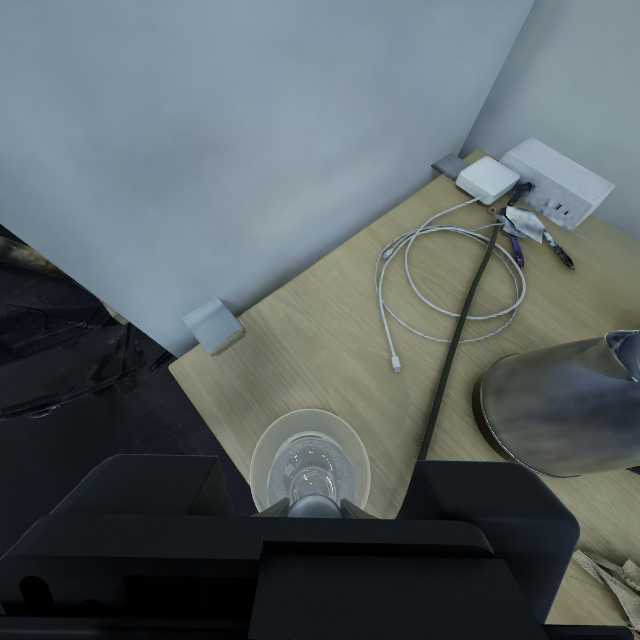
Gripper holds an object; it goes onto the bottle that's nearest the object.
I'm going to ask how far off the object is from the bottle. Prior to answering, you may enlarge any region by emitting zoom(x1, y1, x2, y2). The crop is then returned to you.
zoom(240, 450, 410, 620)
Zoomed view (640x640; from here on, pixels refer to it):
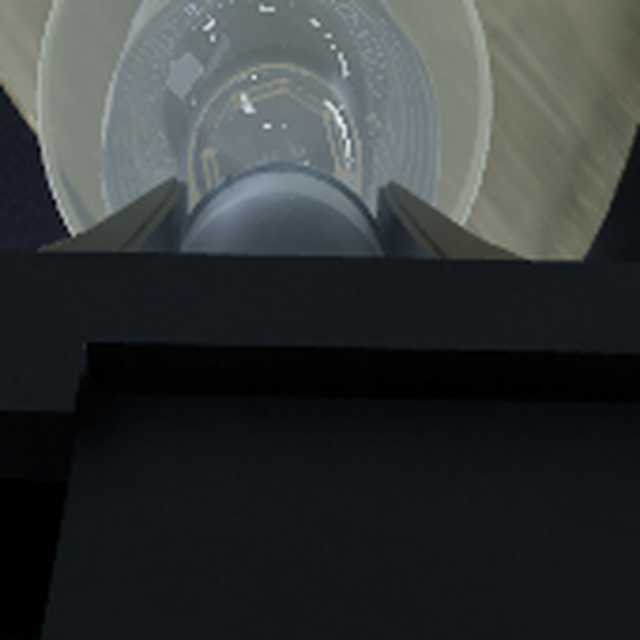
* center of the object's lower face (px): [280, 295]
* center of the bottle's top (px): [276, 165]
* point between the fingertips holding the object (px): [273, 211]
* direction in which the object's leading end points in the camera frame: [-0.01, 0.36, 0.93]
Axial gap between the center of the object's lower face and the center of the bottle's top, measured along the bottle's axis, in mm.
Unclear from nearly end-on: probably 4 to 23 mm. A side view would settle it.
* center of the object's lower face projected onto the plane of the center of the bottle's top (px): [277, 262]
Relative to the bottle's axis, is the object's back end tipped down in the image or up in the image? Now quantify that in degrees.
Hard to tell from this view: somewhere between 2° up and 35° down. I'd look again from closer, or from another side.
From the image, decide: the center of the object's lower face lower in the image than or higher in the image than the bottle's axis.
lower
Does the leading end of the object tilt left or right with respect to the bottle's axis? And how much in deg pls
Unclear from this view: probably between 23° left and 14° right. A closer look or another angle would help.
